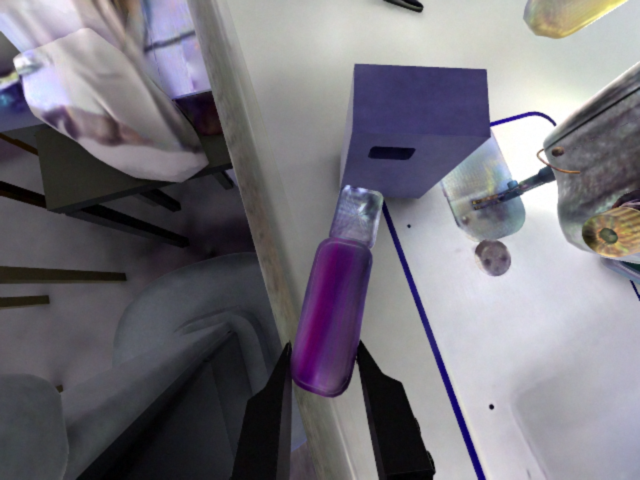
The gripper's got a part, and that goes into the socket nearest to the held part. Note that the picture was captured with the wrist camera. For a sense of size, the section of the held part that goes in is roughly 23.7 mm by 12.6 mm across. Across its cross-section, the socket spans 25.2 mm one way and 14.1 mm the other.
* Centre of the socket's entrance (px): (390, 153)
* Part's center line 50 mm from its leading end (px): (342, 281)
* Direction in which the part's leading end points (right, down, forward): [0.23, -0.94, 0.26]
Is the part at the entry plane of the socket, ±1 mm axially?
No
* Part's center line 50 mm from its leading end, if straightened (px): (359, 284)
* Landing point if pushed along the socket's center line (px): (363, 147)
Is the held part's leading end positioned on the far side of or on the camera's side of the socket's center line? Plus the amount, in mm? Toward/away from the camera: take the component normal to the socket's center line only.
Camera's side, 8.5 mm
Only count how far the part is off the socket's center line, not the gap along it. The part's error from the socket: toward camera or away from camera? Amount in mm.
Toward camera, 8.5 mm.
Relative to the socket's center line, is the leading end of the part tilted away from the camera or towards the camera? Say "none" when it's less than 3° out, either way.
Away
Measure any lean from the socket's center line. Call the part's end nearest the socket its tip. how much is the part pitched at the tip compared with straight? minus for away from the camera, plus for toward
-8°
